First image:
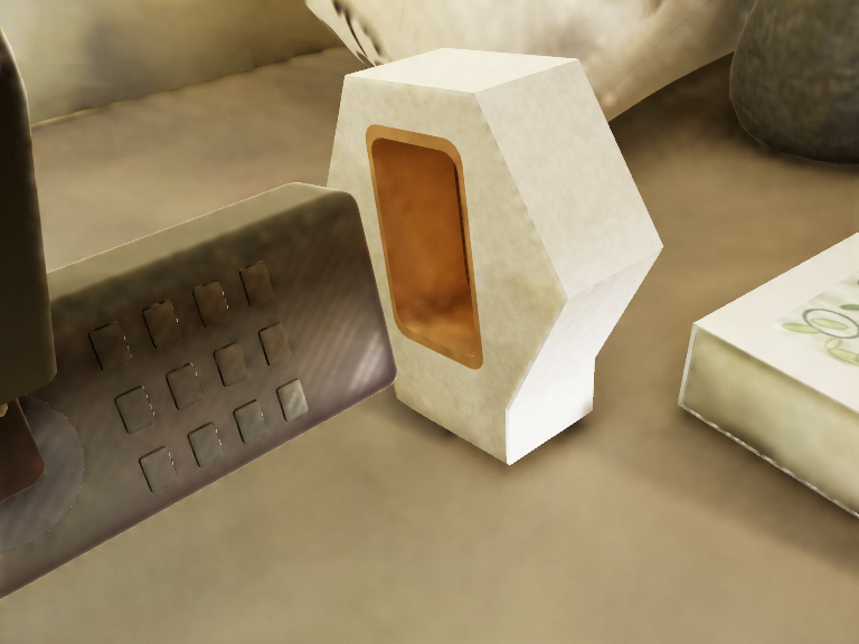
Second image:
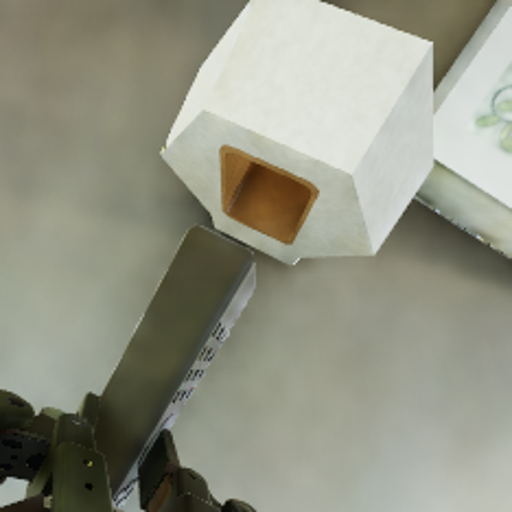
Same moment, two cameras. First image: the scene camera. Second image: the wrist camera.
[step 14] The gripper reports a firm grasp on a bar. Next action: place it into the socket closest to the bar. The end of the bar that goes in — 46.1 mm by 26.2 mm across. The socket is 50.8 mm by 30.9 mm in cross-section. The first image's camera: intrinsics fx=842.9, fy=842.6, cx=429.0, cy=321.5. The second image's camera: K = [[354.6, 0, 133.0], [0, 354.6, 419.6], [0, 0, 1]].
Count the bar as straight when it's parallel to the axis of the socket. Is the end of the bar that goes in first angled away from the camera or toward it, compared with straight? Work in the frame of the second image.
toward
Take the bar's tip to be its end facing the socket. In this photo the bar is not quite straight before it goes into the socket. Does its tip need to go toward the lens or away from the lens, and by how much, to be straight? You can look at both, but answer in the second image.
Away from the lens, 2°
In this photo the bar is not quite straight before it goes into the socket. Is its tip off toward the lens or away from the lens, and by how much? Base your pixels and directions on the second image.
Toward the lens, 2°
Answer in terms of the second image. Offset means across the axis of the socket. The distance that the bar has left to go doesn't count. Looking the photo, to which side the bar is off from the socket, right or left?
Left
